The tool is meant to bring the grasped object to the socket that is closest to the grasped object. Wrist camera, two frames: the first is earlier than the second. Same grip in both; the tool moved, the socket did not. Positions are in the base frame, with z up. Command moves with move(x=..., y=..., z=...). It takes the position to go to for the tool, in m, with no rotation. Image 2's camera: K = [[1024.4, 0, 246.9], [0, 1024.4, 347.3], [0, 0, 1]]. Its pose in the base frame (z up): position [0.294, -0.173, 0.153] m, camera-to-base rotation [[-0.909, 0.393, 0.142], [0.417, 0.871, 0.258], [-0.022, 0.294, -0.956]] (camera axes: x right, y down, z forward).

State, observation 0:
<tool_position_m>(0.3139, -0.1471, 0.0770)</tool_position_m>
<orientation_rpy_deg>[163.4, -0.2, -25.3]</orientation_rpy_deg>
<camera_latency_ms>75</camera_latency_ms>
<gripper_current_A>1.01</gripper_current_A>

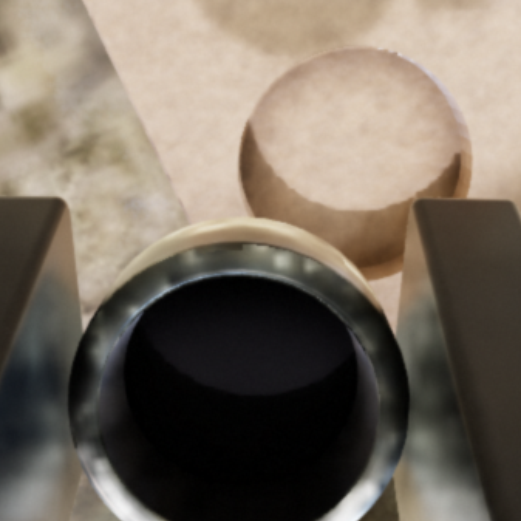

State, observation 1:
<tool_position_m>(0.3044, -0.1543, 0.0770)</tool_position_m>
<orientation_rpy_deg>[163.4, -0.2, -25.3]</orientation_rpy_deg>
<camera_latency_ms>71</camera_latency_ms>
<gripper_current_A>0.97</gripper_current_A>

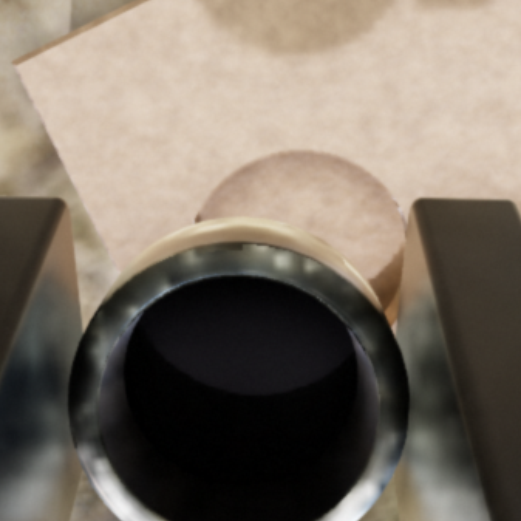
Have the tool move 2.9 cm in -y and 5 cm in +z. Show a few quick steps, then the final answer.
Now at (0.3044, -0.1543, 0.0770)
Move by (0.0000, -0.0290, 0.0500)
x: 0.3044 + 0.0000 = 0.3044
y: -0.1543 - 0.0290 = -0.1833
z: 0.0770 + 0.0500 = 0.1270
So: move(x=0.3044, y=-0.1833, z=0.1270)
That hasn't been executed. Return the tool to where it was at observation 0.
move(x=0.3139, y=-0.1471, z=0.0770)
